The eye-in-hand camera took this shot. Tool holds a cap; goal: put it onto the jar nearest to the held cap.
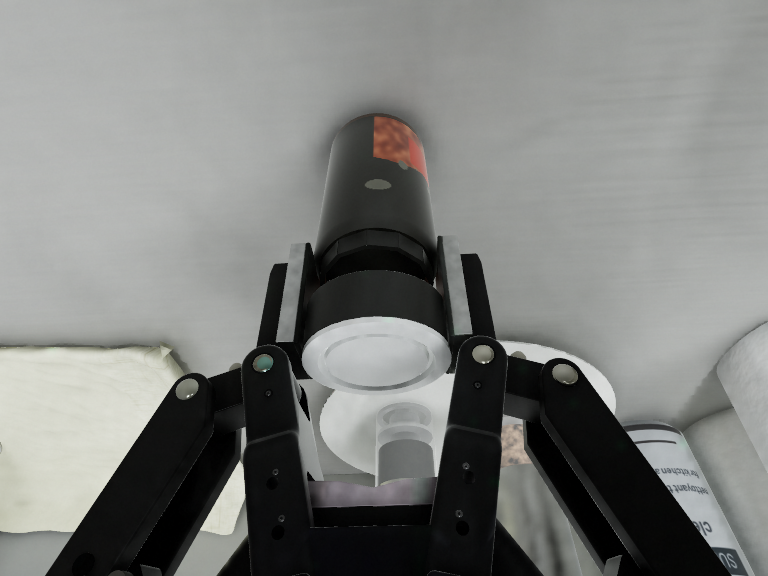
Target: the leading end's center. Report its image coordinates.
x=376, y=314

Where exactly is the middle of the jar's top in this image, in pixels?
x=376, y=288

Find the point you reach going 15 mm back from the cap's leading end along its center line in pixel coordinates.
x=376, y=358

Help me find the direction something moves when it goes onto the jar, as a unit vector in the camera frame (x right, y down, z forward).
[0.00, -0.71, 0.70]

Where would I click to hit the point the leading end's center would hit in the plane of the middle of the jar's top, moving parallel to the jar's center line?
x=376, y=292

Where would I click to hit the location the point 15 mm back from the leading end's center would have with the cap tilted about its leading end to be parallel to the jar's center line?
x=376, y=355

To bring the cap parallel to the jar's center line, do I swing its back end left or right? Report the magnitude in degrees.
Left, 1 deg

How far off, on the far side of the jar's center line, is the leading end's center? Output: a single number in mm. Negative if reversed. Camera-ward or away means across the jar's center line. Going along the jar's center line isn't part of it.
1.8

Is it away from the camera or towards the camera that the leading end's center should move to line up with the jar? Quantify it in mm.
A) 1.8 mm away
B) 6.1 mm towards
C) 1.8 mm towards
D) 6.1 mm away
C

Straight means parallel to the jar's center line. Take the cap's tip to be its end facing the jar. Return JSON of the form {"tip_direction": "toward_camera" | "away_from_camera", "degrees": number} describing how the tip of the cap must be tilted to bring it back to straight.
{"tip_direction": "away_from_camera", "degrees": 7}

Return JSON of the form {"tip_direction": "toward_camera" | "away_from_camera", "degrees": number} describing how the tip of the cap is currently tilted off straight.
{"tip_direction": "toward_camera", "degrees": 7}
